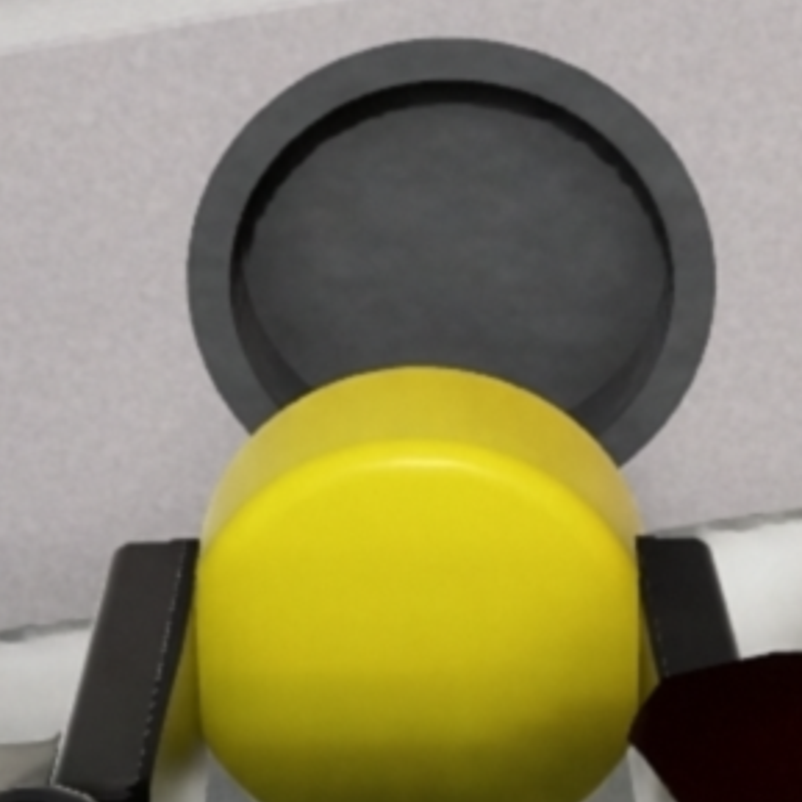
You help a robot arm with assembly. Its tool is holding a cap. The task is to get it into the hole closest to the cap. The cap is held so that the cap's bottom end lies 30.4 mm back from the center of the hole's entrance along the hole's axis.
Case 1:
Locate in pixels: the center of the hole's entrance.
x=452, y=290
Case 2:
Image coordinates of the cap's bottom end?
x=424, y=573
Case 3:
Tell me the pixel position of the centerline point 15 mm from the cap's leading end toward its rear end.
x=415, y=657
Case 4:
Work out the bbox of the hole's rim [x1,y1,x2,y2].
[229, 79, 673, 485]
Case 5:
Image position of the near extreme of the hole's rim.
x=468, y=79
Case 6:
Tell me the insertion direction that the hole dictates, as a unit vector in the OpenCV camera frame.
[-0.02, -0.40, 0.92]
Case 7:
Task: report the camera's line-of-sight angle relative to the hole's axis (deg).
24 degrees
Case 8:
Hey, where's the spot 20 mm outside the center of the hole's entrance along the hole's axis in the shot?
x=445, y=380
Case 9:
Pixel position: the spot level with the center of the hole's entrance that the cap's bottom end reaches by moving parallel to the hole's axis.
x=436, y=417
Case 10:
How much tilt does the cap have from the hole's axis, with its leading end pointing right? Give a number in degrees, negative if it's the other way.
1
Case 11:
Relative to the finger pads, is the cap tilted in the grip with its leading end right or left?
right
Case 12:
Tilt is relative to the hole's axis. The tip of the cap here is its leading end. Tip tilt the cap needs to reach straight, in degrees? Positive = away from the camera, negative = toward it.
-4°
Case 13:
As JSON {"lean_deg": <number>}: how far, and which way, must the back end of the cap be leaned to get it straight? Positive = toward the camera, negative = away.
{"lean_deg": -4}
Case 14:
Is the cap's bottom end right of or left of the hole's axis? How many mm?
left, 0.6 mm
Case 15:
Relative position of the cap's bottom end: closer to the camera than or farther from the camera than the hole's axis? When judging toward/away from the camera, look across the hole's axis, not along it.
farther
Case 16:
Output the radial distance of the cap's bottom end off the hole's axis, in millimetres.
14.1 mm
